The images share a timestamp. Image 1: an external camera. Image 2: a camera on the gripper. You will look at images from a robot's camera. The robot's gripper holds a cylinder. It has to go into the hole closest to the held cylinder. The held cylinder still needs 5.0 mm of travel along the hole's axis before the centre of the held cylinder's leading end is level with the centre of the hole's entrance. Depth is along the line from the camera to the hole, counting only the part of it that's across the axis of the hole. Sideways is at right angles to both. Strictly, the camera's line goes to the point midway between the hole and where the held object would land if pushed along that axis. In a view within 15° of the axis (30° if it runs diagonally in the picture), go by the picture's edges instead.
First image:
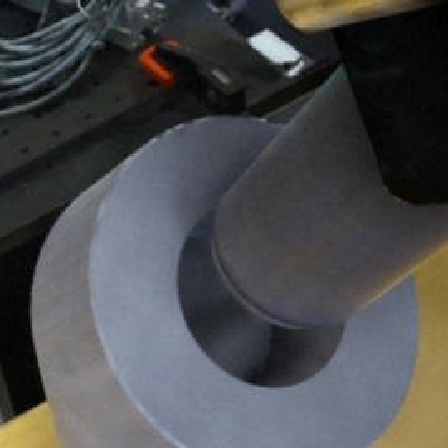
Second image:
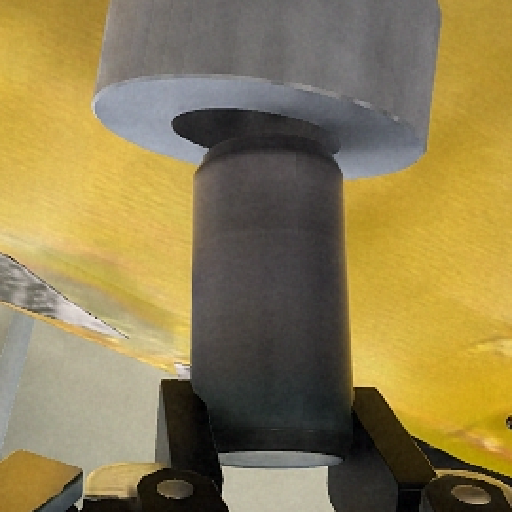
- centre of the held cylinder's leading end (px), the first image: [279, 261]
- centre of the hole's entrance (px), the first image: [263, 291]
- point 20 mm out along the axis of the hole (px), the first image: [342, 259]
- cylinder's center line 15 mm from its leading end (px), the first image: [332, 213]
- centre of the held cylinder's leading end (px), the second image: [267, 161]
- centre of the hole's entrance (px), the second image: [255, 136]
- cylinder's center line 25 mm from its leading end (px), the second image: [269, 291]
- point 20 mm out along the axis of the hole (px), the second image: [240, 240]
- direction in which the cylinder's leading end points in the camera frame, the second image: [0.02, -0.94, 0.33]
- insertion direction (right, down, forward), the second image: [0.15, -0.98, 0.15]
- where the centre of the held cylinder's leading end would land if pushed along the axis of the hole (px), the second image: [270, 135]
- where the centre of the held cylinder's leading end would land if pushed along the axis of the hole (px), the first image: [261, 269]

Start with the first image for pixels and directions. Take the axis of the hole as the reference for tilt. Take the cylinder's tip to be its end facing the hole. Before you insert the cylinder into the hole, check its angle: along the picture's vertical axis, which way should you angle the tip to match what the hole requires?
Up

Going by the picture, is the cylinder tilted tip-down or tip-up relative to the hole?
tip-down

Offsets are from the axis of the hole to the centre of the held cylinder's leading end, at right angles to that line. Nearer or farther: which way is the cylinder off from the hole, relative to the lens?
Farther
